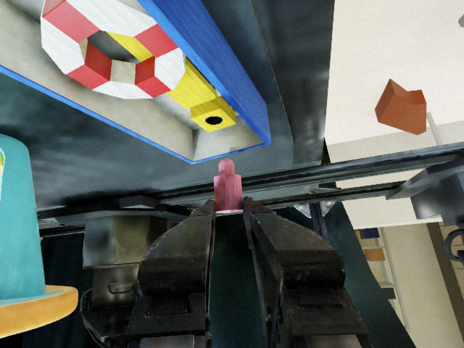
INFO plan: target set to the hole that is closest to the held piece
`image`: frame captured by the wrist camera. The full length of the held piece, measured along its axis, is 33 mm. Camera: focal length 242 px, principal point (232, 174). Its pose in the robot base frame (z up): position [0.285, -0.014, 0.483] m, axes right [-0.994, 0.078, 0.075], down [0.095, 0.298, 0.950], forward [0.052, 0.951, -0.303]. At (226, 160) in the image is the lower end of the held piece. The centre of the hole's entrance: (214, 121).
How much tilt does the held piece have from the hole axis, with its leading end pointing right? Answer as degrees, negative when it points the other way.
0

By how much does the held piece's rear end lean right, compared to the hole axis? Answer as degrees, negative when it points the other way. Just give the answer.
0

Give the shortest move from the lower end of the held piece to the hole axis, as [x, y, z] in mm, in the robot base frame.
[5.2, -9.1, 0.0]

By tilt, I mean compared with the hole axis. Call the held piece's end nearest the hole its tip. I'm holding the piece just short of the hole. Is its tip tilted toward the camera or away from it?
Toward the camera.

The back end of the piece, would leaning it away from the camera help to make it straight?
No

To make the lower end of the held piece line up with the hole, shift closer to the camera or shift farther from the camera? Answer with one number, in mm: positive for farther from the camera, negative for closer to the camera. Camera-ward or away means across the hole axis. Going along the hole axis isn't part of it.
-8.6

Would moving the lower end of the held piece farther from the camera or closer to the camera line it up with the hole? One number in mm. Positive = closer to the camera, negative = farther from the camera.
8.6

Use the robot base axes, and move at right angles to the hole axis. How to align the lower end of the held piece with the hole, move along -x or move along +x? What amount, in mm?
5.2 mm +x

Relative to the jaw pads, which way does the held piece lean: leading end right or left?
left

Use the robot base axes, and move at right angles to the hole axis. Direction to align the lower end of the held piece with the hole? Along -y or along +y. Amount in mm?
9.1 mm -y
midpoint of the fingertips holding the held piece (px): (228, 205)
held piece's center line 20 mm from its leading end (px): (227, 190)
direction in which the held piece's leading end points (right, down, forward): [-0.07, -0.97, 0.25]
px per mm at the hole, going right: 1.5
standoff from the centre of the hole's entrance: 24.4 mm
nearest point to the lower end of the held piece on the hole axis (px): (216, 156)
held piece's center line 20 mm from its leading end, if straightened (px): (228, 190)
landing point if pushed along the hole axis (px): (223, 127)
